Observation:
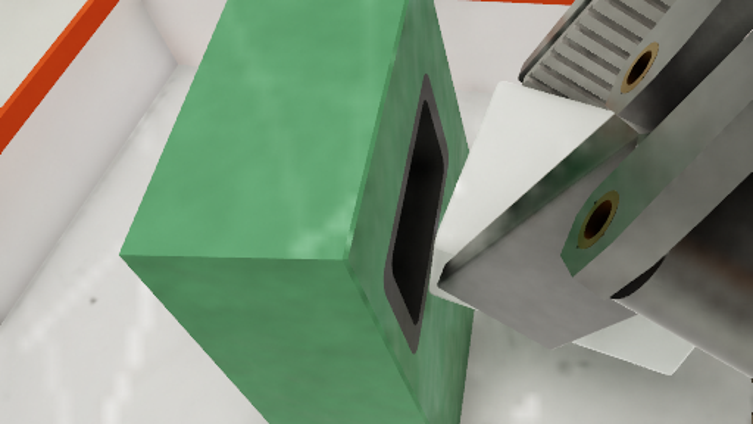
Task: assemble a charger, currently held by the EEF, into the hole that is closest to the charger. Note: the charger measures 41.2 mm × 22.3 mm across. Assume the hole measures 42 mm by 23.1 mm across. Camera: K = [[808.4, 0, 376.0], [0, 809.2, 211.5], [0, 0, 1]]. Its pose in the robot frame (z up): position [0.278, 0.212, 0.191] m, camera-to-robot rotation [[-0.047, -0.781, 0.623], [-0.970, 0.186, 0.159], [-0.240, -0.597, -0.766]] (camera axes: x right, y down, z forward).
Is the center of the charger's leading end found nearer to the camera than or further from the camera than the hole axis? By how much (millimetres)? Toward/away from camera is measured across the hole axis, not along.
0.4 mm nearer
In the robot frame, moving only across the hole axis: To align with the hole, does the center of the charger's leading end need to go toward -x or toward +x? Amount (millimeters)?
3.6 mm -x
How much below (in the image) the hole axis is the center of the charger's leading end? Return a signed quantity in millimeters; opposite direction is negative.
-5.0
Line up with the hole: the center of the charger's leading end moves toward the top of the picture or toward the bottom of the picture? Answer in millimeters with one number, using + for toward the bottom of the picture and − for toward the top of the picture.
5.0
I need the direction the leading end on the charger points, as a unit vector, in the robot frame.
[0.40, 0.88, 0.26]
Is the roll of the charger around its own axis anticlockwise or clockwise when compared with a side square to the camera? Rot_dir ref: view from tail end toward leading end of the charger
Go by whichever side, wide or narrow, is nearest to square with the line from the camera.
Clockwise
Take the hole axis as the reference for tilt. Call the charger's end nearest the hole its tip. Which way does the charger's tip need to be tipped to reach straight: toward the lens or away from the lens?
Away from the lens, by 6°.
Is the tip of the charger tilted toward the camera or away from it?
toward
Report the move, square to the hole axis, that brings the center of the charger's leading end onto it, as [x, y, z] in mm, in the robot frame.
[-3.6, 0.9, -3.3]
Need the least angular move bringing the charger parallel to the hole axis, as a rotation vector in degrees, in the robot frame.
[-15, 4, 11]
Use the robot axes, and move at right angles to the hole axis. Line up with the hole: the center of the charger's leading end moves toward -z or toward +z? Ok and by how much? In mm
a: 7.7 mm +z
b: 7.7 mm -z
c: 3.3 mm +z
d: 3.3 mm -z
d
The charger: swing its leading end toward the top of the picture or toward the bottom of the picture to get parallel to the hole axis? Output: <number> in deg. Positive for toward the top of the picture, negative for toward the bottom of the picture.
-18
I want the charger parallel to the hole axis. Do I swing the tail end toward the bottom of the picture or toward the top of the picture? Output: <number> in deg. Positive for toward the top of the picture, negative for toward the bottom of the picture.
18
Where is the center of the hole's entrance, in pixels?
(420,210)
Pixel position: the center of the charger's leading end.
(463,184)
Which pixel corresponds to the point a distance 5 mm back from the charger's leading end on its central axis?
(487,192)
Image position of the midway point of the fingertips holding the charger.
(541,190)
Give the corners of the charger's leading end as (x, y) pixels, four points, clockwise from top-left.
(500,73), (486,143), (426,298), (433,238)
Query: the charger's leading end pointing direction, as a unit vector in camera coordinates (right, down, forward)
[-0.93, -0.30, 0.19]
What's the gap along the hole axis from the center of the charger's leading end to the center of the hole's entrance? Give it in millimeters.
8.7 mm
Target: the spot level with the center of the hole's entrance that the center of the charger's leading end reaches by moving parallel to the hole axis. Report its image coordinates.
(420,185)
